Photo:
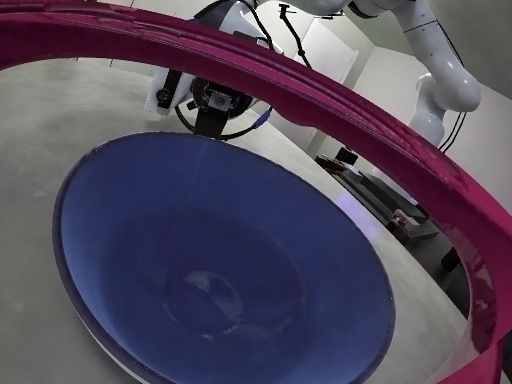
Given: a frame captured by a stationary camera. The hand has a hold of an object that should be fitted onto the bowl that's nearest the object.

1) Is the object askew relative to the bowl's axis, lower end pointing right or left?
Right
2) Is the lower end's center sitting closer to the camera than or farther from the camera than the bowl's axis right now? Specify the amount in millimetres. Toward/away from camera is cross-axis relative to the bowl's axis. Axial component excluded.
Closer, 5 mm
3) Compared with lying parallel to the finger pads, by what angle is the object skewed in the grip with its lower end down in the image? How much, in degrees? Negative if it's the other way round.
83
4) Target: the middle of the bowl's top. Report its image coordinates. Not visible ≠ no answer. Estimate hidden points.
x=256, y=210
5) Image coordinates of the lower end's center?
x=236, y=128
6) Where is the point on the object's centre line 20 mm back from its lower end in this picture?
x=259, y=73
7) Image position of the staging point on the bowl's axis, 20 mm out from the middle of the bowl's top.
x=278, y=170
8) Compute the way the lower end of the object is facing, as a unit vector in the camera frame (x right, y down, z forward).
[-0.40, 0.81, 0.43]
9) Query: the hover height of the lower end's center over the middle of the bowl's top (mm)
29 mm
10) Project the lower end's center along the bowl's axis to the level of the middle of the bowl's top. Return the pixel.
x=207, y=195
